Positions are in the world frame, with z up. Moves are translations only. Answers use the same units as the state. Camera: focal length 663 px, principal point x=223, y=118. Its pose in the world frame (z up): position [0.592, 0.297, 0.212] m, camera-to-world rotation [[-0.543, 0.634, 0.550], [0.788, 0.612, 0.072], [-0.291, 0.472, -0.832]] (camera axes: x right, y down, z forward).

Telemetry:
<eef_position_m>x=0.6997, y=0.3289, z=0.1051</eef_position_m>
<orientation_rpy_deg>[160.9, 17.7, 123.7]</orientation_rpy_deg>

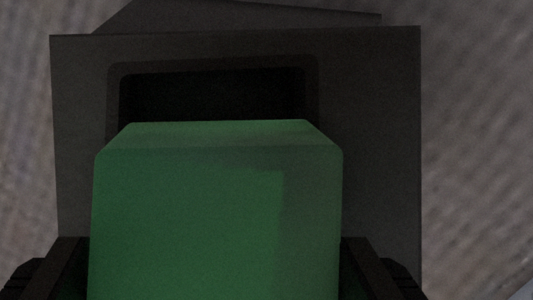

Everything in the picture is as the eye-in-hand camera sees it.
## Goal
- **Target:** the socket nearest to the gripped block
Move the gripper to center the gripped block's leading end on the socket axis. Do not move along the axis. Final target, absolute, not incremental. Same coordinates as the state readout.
x=0.6908, y=0.3200, z=0.0997

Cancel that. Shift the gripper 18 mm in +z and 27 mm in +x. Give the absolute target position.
x=0.7267, y=0.3289, z=0.1231
